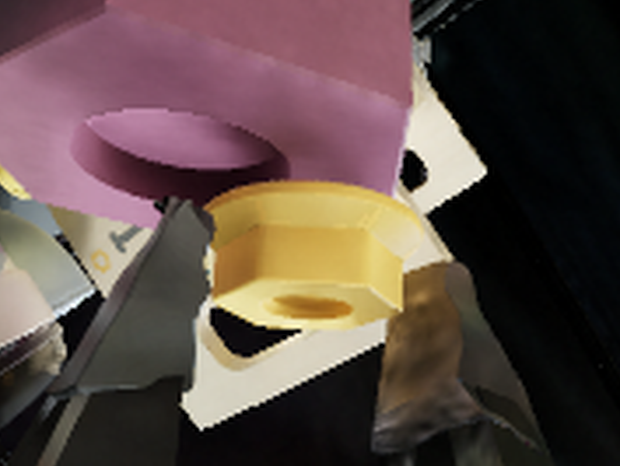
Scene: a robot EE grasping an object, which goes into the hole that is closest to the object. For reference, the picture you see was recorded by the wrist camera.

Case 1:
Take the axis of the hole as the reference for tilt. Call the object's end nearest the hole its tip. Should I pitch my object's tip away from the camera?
No.

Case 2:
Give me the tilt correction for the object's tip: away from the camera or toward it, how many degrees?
Toward the camera, 3.0°

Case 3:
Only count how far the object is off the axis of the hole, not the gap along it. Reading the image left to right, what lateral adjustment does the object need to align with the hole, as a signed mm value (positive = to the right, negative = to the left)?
-21.7 mm

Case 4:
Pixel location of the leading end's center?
[310, 228]

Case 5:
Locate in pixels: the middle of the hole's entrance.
[178, 165]

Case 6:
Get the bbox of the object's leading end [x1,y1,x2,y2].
[199, 178, 422, 265]

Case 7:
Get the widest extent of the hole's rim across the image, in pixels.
226

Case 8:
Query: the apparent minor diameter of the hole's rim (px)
93

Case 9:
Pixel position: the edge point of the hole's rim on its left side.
[69, 152]

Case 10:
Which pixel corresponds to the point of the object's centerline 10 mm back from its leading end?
[307, 290]

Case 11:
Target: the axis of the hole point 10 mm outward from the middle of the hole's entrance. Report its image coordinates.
[170, 224]

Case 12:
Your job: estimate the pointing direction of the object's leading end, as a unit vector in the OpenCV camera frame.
[0.04, -0.85, 0.52]

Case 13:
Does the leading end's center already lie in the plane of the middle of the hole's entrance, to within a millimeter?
no

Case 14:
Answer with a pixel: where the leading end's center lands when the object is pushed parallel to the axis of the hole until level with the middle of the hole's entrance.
[313, 177]
